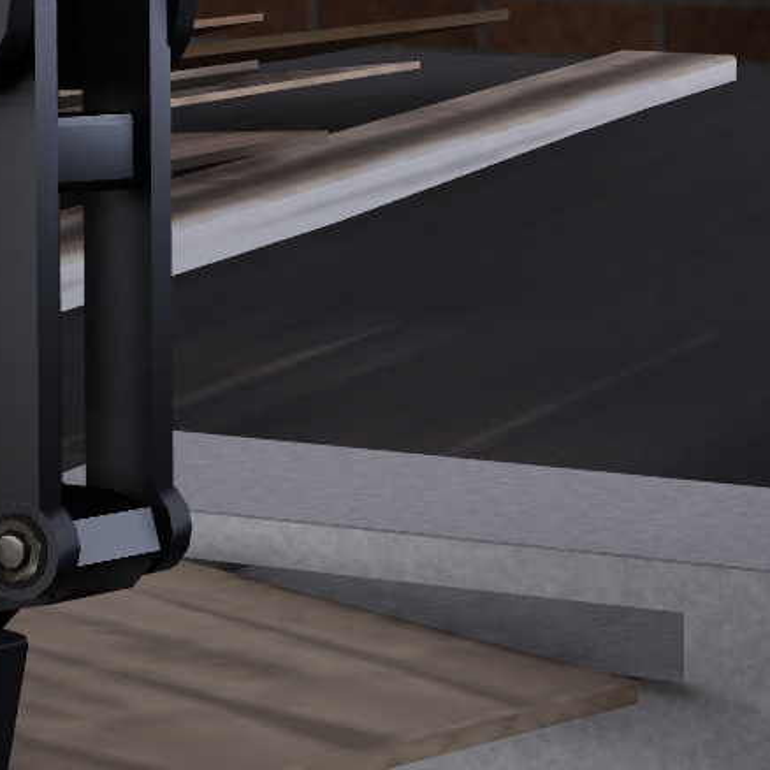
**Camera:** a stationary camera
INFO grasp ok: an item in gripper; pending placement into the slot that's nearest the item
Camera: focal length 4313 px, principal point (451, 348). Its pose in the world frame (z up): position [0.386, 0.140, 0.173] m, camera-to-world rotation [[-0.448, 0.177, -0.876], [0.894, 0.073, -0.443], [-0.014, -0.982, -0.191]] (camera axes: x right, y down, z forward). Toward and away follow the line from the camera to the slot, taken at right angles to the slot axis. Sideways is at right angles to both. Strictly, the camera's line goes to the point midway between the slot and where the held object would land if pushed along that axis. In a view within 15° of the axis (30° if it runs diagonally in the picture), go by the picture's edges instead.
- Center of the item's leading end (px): (380, 623)
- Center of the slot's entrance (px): (400, 615)
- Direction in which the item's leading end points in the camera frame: [0.45, -0.04, 0.89]
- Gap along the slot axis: 5.5 mm
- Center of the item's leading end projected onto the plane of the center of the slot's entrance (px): (403, 612)

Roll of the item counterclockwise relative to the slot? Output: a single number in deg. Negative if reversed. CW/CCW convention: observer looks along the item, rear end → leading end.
-7.5

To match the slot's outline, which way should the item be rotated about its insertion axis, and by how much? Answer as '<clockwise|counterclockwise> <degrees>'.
counterclockwise 7.5

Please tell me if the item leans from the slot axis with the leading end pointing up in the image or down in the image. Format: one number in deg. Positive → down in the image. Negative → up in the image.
7.2

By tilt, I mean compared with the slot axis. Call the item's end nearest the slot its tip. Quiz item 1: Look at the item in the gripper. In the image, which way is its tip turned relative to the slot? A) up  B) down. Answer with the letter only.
B

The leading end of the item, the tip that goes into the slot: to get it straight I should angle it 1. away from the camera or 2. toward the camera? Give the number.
2

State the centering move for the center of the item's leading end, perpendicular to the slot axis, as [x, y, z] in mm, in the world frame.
[0.0, -0.4, -0.3]

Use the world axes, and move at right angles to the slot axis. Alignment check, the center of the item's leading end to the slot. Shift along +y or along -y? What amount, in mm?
-y, 0.4 mm

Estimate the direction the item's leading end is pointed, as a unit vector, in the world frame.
[-0.99, 0.00, -0.14]

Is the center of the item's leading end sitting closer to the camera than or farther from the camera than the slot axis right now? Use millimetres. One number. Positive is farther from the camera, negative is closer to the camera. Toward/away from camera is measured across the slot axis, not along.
-0.5
